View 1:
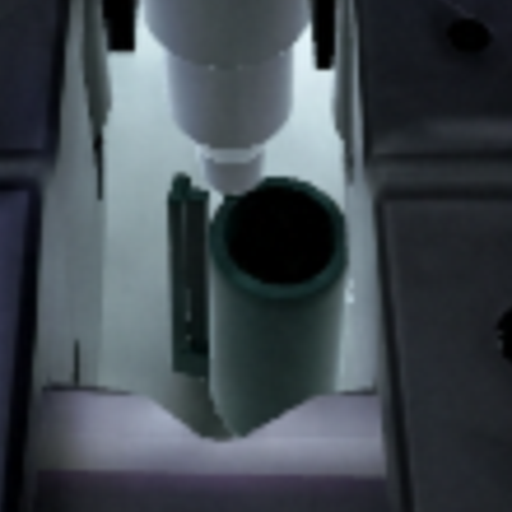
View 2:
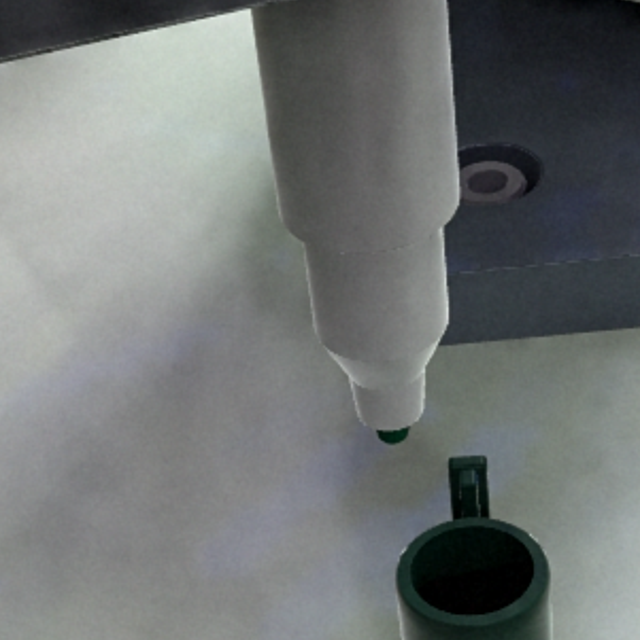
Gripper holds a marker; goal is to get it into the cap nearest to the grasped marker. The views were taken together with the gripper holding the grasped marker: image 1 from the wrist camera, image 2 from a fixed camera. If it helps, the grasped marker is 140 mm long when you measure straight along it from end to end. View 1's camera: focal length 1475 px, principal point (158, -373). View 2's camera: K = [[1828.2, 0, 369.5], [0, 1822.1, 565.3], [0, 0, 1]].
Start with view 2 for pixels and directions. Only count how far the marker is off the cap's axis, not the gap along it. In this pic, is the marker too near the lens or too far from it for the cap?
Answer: Too far

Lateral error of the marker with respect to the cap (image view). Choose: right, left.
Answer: Left

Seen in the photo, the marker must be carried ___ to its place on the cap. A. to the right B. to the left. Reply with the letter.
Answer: A

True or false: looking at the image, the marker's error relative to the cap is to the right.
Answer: False
